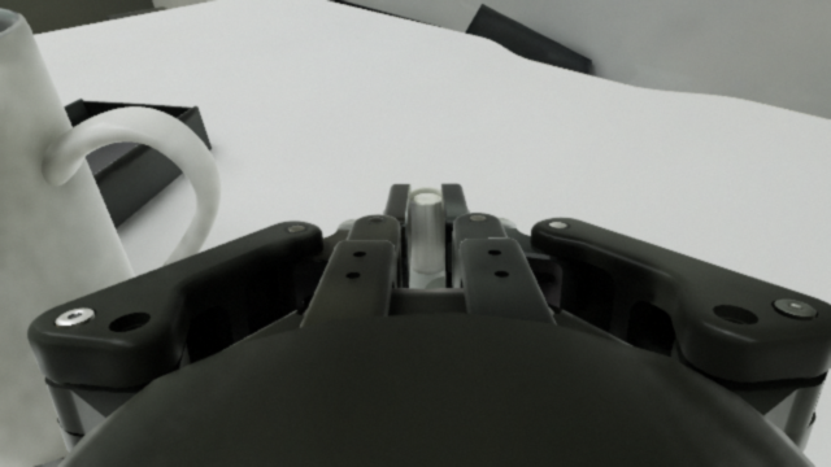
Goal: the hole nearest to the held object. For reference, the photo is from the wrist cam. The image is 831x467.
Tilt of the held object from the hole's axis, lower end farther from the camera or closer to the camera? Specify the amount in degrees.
6° closer

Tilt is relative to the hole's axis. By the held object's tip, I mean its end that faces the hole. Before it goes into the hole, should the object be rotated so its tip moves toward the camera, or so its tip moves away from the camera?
It should be rotated so its tip moves away from the camera.

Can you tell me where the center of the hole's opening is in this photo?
(448, 292)

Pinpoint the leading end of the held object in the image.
(428, 263)

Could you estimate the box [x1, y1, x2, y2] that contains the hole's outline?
[424, 276, 473, 310]

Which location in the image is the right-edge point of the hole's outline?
(473, 292)

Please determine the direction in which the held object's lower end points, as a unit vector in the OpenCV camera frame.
[0.04, 0.85, 0.52]

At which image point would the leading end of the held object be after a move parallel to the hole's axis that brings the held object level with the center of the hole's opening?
(429, 288)

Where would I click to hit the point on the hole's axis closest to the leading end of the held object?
(448, 267)

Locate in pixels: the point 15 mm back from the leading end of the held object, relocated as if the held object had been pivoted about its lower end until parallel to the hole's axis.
(427, 230)
